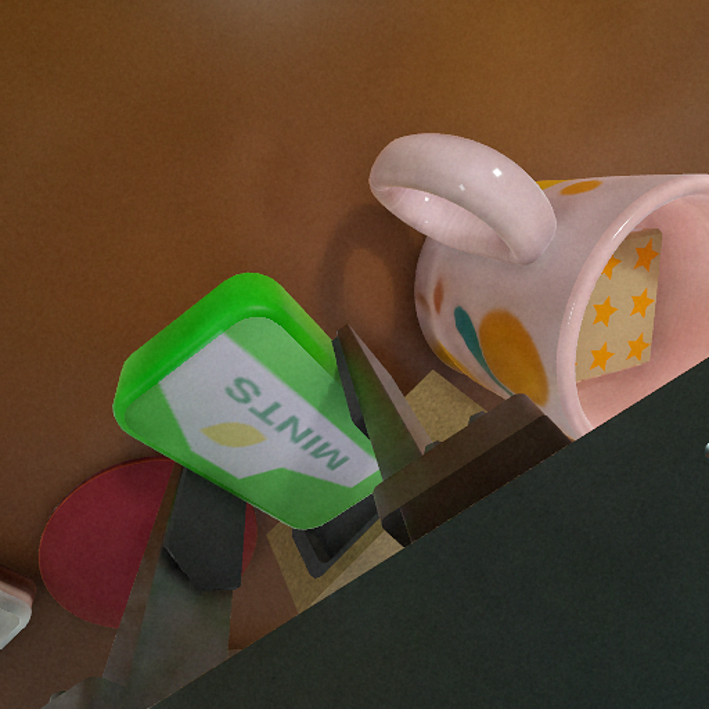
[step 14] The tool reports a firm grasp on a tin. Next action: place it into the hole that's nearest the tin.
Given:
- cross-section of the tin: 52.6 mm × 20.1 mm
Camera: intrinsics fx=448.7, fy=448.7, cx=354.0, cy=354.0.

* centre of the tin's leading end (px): (358, 478)
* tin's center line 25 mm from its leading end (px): (318, 446)
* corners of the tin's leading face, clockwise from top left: (307, 488), (398, 428), (416, 467), (317, 531)
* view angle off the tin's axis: 42°
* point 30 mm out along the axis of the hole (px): (316, 462)
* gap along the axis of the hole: 12.5 mm
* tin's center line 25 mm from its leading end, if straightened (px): (318, 448)
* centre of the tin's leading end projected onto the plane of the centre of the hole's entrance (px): (375, 491)

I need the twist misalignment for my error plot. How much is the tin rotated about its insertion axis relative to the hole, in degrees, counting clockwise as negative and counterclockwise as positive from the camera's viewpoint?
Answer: -14°

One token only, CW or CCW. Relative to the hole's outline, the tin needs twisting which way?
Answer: CCW

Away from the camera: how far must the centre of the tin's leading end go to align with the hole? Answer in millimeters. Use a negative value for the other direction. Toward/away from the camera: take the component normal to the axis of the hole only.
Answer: 5.0

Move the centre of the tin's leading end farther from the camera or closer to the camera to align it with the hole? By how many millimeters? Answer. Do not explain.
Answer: 5.0 mm farther

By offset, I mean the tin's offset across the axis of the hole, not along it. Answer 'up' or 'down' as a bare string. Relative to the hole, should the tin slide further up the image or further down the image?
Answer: down

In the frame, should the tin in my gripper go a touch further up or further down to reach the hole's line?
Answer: down

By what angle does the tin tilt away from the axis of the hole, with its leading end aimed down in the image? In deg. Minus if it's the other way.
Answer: 1

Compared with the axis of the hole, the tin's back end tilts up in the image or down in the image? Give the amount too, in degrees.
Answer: 1° up

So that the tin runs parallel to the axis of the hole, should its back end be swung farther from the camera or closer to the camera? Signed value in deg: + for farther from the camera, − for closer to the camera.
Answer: -2
